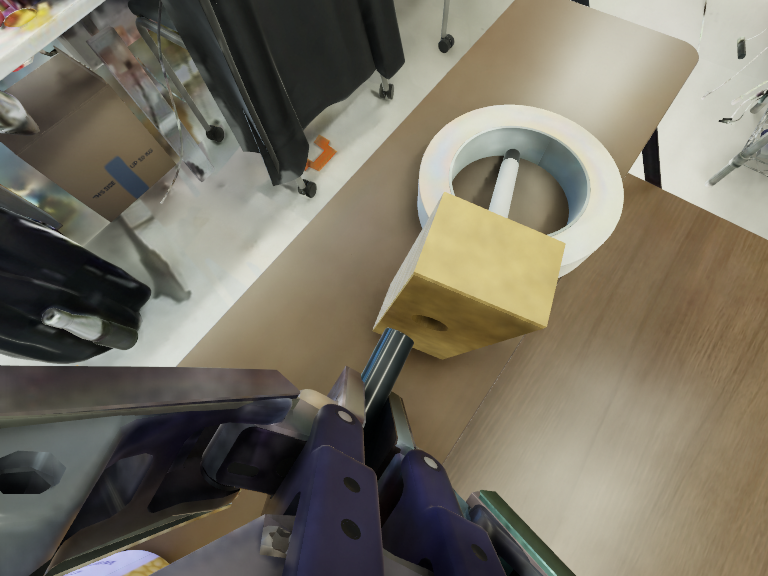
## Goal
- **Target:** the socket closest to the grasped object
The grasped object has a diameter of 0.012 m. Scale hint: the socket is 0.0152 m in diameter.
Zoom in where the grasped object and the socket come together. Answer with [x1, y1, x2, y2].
[320, 230, 490, 400]
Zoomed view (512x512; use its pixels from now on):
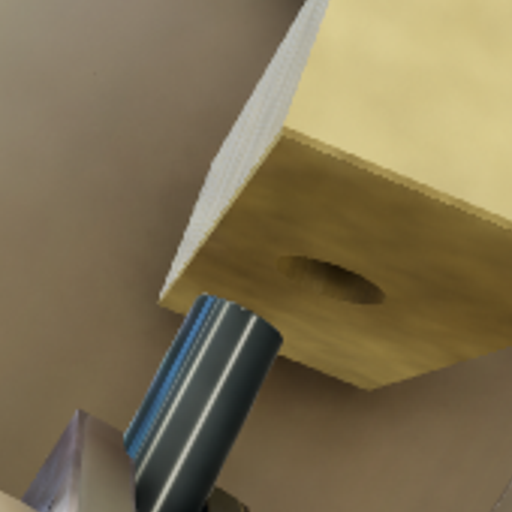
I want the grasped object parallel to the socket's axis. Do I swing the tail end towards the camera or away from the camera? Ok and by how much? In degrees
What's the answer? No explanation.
2° away
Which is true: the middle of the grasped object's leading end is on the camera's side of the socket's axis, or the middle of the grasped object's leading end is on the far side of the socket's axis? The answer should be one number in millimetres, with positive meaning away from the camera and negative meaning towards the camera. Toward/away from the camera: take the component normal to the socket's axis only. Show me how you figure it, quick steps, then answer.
Leading end at [240, 318], socket at [329, 280]
Gap along the axis ≈ 10.0 mm
Pushed straight in, it lands at [266, 245]
Its miss has a component of 11.8 px towards the camera
Scale that way ≈ 2.18 px/mm
Offset = 11.8 / 2.18 = 5.4 mm
Answer: -5.4
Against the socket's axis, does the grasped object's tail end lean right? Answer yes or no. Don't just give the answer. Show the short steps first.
Leading end at [240, 318]
20 mm back along its center line: [165, 467]
If it were straight, that would be at [182, 475]
The difference has a component of 18.2 px left
At about 8.56 px/mm, that's 18.2 / 8.56 = 2.1 mm
Its tail end leans asin(2.1 / 20) = 6° that way, so its leading end points right
Answer: no
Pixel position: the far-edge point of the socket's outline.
[323, 294]
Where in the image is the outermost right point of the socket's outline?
[386, 301]
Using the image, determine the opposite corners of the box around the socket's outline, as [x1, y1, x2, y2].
[275, 255, 386, 305]
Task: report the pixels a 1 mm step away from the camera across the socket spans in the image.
2.1
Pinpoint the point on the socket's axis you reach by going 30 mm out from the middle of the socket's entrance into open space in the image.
[252, 506]
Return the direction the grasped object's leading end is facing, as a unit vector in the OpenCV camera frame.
[0.45, -0.83, 0.34]
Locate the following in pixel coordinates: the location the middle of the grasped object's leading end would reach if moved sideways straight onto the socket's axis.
[305, 352]
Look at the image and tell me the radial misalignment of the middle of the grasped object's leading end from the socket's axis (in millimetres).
10.6
